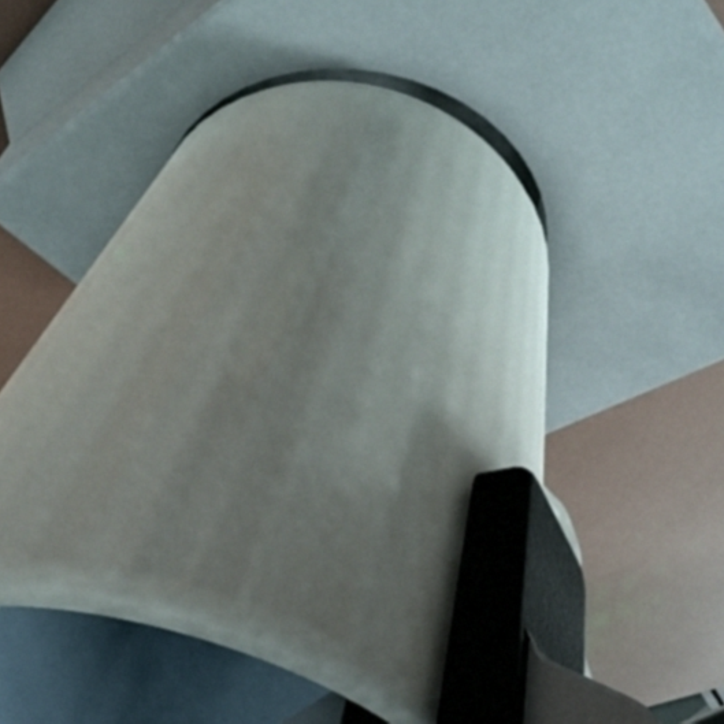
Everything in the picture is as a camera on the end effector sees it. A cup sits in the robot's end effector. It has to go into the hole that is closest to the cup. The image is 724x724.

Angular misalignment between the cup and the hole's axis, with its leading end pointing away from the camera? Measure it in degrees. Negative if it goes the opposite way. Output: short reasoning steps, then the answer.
If it were straight, the cup would be seen about 41° from end-on
It's seen about 40° from end-on
Its rear end leans 41 - 40 = 1° closer to the camera, so its leading end points farther from the camera
Final answer: 1
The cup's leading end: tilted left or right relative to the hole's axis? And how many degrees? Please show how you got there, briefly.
Leading end at (350, 249)
50 mm back along its center line: (286, 440)
If it were straight, that would be at (317, 452)
The difference has a component of 32.9 px left
At about 6.31 px/mm, that's 32.9 / 6.31 = 5.2 mm
Its rear end leans asin(5.2 / 50) = 6° that way, so its leading end points right
Final answer: Right, 6°
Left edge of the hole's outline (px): (158, 207)
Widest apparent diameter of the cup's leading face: 384 px
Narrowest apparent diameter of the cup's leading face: 297 px
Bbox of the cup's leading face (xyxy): [167, 77, 544, 385]
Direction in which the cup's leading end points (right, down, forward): [0.17, -0.56, 0.81]
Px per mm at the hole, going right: 4.8
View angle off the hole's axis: 40°
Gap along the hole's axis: 4.3 mm
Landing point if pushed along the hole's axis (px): (353, 235)
